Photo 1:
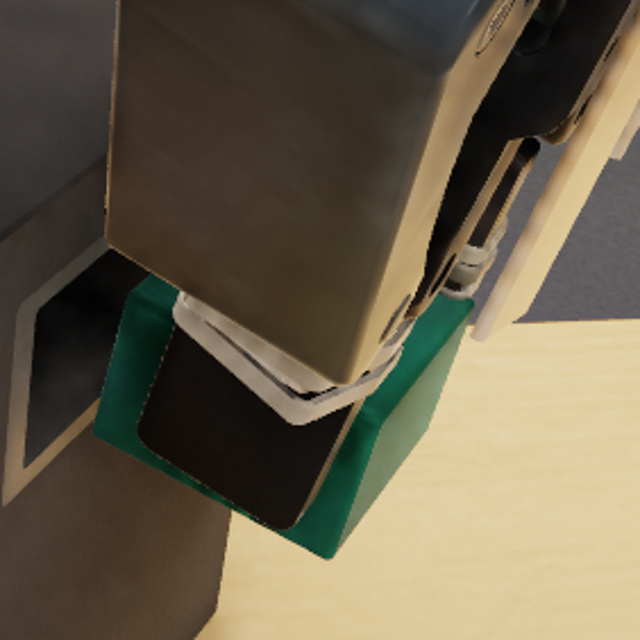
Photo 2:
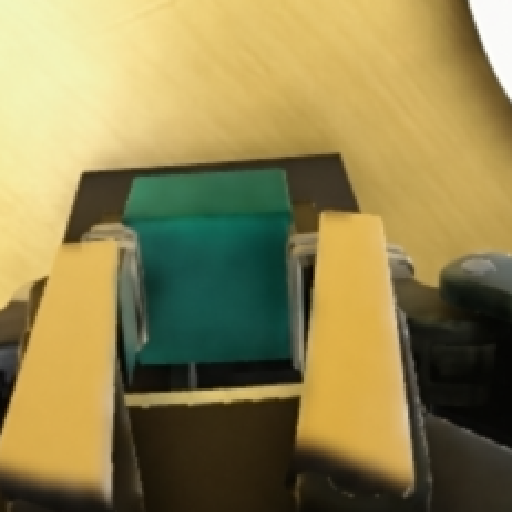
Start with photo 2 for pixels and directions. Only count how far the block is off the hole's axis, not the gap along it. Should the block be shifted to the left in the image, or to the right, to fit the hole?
It should be shifted to the right.
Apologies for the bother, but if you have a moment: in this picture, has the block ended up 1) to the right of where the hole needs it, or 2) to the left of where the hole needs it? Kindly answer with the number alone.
2
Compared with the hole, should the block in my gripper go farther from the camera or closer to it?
It should go closer to the camera.
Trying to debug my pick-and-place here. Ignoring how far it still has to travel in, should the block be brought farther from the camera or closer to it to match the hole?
Closer
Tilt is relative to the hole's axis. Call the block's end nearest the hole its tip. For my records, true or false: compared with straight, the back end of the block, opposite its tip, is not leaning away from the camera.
False
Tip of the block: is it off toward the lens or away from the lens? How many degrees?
Toward the lens, 7°
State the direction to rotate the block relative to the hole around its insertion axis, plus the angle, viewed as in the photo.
counterclockwise, 2°
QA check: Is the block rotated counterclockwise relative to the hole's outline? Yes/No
No
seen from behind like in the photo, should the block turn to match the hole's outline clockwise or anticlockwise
anticlockwise
